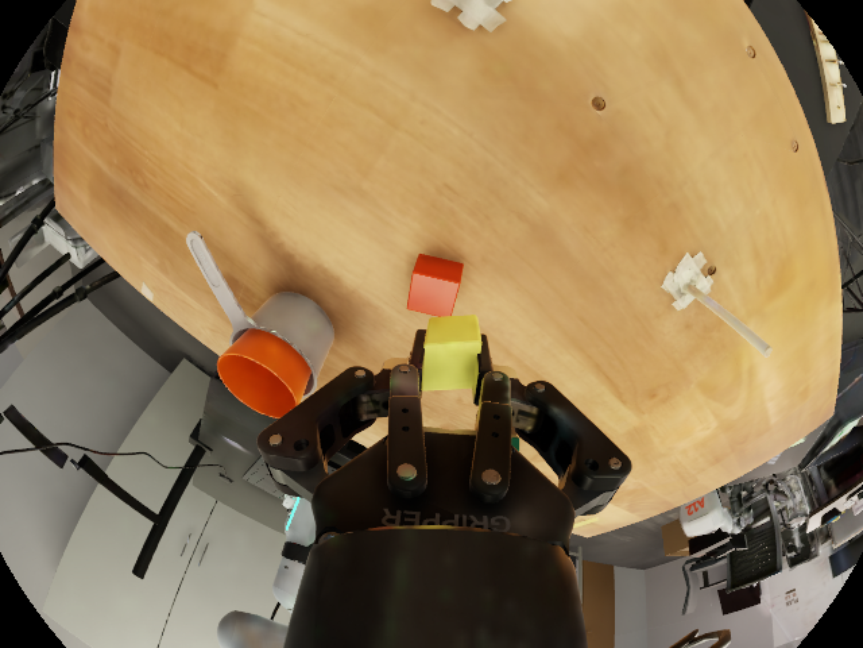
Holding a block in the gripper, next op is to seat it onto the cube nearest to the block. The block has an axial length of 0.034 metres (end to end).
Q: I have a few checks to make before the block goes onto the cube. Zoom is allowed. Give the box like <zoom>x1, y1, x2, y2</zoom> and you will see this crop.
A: <zoom>350, 240, 550, 440</zoom>
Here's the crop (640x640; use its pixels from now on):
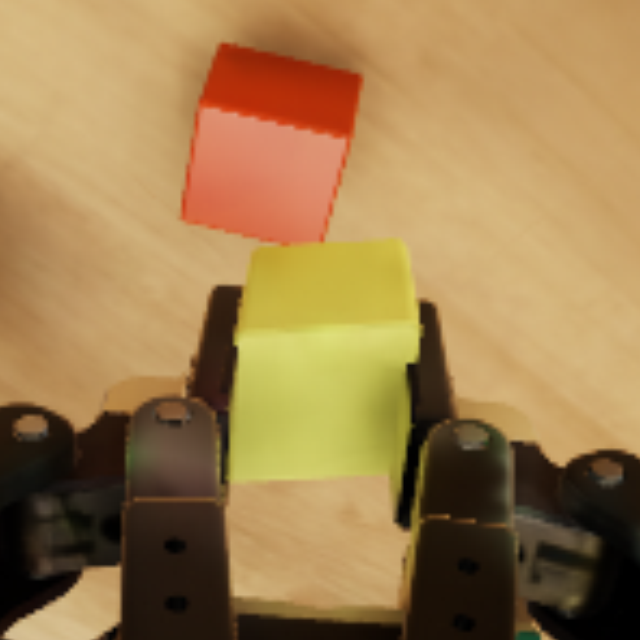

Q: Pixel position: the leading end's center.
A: (320, 311)

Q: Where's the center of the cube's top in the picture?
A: (261, 181)

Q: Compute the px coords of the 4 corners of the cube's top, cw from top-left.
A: (196, 101), (352, 137), (321, 256), (177, 223)

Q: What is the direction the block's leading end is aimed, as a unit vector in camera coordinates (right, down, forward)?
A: [0.06, -0.40, 0.91]

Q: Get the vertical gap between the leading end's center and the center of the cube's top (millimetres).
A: 37.9 mm

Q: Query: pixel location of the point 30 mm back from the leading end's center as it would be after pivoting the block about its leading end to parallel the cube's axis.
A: (298, 430)

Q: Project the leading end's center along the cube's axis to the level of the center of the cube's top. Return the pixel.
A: (341, 194)

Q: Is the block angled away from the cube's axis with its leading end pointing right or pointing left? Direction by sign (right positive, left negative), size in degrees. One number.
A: -3

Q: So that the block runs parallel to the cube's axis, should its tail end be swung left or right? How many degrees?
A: left, 3°

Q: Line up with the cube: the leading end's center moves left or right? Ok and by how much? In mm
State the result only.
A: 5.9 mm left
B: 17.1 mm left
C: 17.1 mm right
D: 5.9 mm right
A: B

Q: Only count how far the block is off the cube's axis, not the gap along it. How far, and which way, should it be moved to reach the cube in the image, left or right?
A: 17.1 mm left

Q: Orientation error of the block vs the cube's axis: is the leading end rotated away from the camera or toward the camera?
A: away

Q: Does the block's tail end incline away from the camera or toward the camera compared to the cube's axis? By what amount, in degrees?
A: toward, 16°
